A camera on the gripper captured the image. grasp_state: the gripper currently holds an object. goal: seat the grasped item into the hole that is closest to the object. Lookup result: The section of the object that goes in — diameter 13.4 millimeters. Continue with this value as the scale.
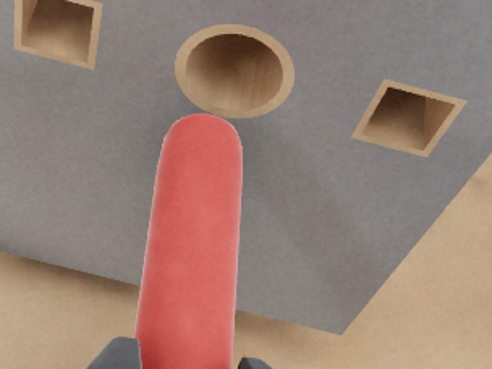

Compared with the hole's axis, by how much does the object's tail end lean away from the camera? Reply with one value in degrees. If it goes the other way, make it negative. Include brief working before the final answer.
If it were straight, the object would be seen about 48° from end-on
It's seen about 46° from end-on
Its tail end leans 48 - 46 = 2° towards the camera, so its leading end points away from the camera
=> -2

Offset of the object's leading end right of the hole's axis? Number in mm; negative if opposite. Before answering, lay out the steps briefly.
Leading end at [203, 138], hole at [233, 74]
Gap along the axis ≈ 14.6 mm
Pushed straight in, it lands at [216, 72]
Its miss has a component of 17.3 px left
Scale that way ≈ 6.02 px/mm
Offset = 17.3 / 6.02 = 2.9 mm
=> -2.9

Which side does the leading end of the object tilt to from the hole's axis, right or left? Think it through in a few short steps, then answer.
Leading end at [203, 138]
30 mm back along its center line: [187, 297]
If it were straight, that would be at [170, 297]
The difference has a component of 16.9 px right
At about 7.09 px/mm, that's 16.9 / 7.09 = 2.4 mm
Its tail end leans asin(2.4 / 30) = 5° that way, so its leading end points left
=> left
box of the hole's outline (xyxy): [185, 33, 283, 110]
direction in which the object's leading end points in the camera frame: [0.10, -0.87, 0.47]
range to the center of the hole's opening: 14.2 cm
